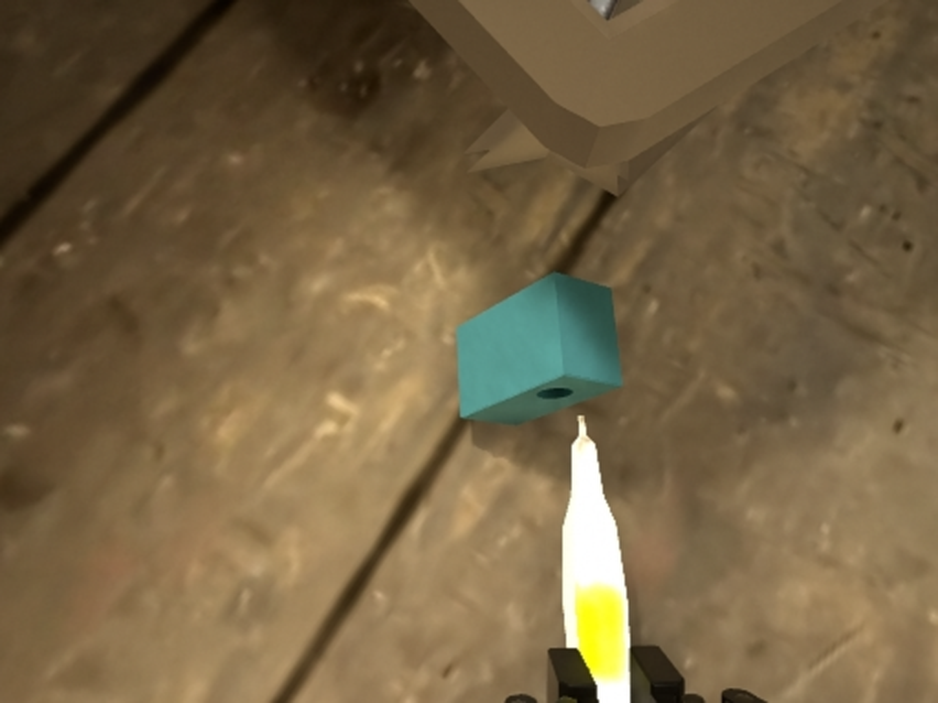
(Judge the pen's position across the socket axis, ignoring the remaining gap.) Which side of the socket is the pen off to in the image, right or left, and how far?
Right, 6.4 mm
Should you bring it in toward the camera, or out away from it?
In toward the camera
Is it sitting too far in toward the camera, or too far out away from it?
Too far out away from it
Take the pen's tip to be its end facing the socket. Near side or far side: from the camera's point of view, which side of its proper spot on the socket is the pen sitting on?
Far side
